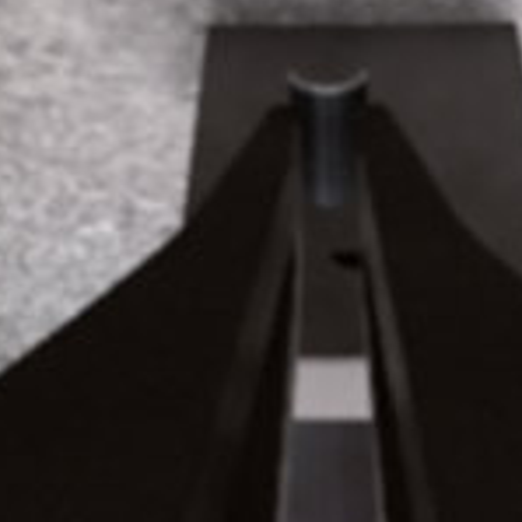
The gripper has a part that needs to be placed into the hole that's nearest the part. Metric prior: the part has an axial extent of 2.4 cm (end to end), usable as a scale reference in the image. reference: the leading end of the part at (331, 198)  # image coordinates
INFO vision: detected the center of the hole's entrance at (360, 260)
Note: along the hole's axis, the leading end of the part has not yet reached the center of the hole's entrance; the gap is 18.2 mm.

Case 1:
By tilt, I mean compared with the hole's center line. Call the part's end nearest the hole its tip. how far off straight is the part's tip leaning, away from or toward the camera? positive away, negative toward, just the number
+4°
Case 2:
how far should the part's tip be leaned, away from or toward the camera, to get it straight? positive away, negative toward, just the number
-4°
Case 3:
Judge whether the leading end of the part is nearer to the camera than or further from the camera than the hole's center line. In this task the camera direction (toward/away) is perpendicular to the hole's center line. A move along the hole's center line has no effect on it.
nearer
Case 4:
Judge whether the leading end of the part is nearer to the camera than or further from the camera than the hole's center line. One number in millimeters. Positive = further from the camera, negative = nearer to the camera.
-2
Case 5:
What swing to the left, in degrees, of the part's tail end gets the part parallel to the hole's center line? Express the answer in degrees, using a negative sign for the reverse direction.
-1
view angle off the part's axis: 32°
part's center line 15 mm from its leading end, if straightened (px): (331, 121)
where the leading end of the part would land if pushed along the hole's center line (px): (331, 274)
